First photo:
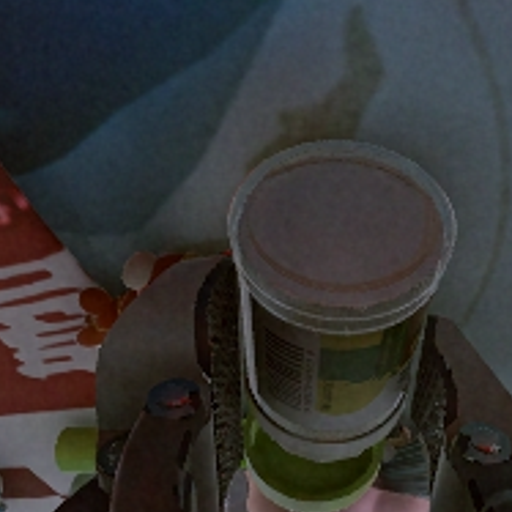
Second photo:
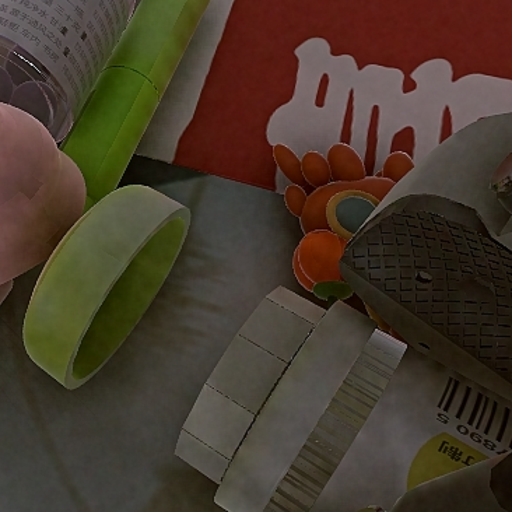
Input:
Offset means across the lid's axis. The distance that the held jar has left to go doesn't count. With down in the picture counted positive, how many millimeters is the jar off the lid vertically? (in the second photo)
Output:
1 mm
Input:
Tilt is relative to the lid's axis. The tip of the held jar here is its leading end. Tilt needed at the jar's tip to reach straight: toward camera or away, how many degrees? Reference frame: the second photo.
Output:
Toward, 5°
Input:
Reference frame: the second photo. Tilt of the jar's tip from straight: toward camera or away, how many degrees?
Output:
Away, 5°
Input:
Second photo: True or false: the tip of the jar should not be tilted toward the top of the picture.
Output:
False
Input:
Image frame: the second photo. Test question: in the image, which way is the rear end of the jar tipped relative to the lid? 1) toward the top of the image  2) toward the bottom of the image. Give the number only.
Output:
1
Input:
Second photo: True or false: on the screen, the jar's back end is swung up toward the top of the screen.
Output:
True
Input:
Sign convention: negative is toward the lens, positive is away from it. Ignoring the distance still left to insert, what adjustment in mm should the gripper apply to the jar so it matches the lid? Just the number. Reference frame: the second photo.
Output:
3
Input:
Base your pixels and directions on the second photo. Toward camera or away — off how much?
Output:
3 mm toward the camera.
